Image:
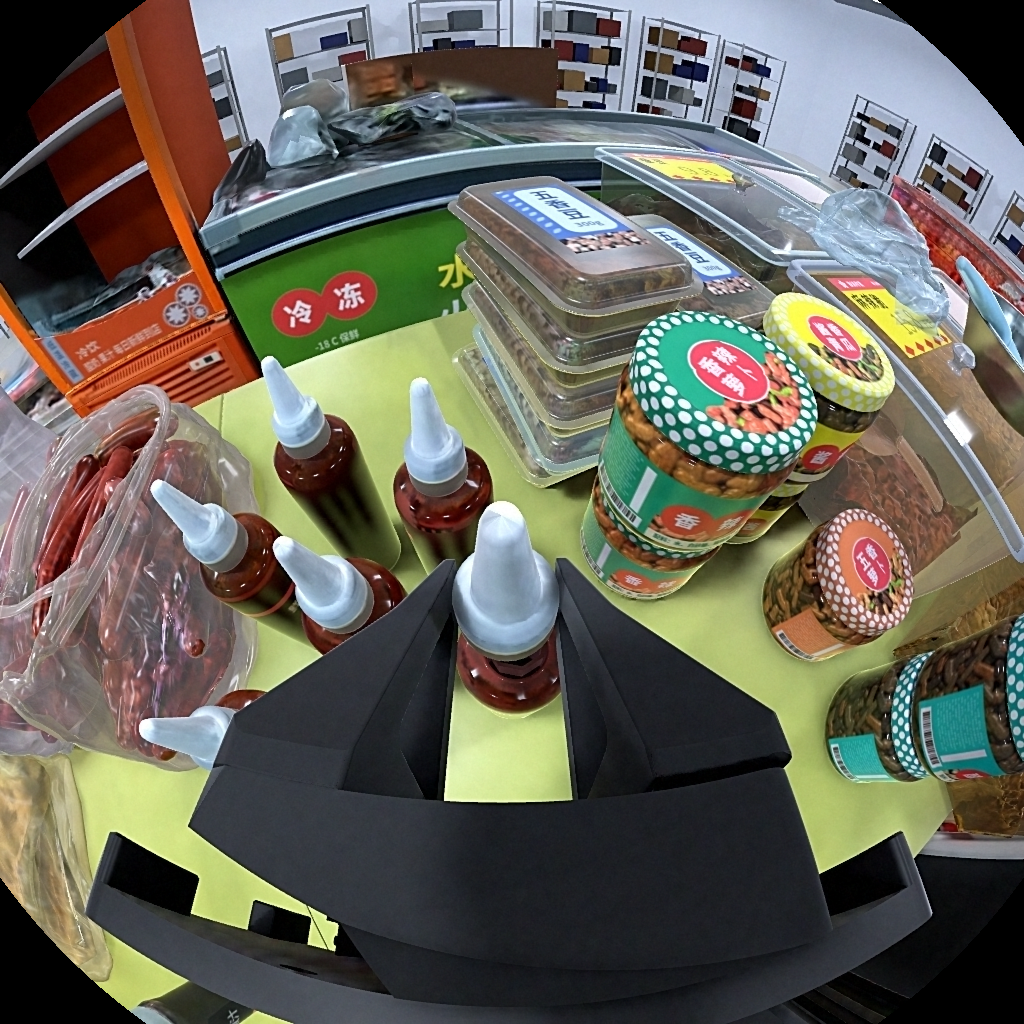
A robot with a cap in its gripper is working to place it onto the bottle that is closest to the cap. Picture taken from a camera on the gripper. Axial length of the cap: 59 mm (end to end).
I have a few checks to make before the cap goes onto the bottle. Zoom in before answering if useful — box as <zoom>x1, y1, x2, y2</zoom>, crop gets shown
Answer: <zoom>390, 440, 620, 670</zoom>
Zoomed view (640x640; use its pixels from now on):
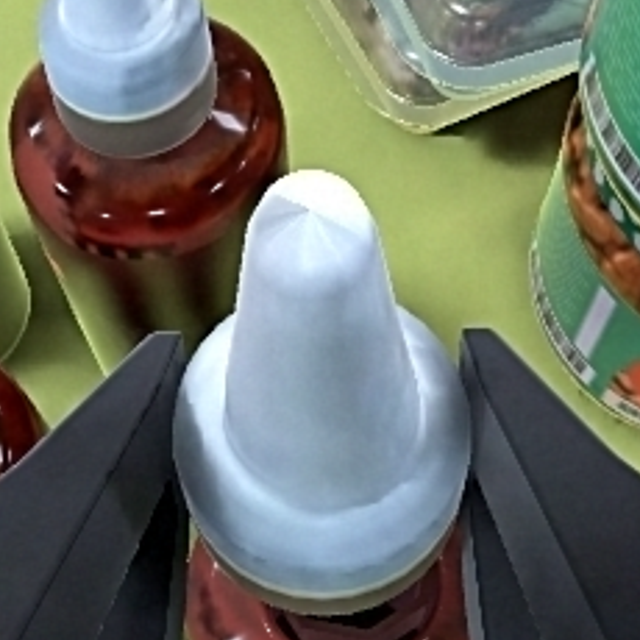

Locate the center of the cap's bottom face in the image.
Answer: [324, 484]

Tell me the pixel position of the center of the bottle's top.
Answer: [352, 553]

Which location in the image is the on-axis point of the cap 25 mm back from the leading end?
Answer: [321, 405]

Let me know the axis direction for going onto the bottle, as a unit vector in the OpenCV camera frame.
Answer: [0.00, 0.48, 0.88]

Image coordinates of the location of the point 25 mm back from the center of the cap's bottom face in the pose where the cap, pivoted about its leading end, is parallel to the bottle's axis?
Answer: [322, 407]

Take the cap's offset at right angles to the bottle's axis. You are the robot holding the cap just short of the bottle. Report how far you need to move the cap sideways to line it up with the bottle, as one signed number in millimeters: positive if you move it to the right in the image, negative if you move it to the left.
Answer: +3.3 mm

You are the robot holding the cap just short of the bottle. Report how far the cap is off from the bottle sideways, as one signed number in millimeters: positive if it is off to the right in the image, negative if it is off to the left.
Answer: -3.3 mm

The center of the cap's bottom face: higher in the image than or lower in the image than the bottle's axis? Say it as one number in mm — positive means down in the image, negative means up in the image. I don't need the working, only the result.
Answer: -1.4

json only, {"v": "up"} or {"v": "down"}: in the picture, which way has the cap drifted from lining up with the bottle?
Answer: {"v": "up"}
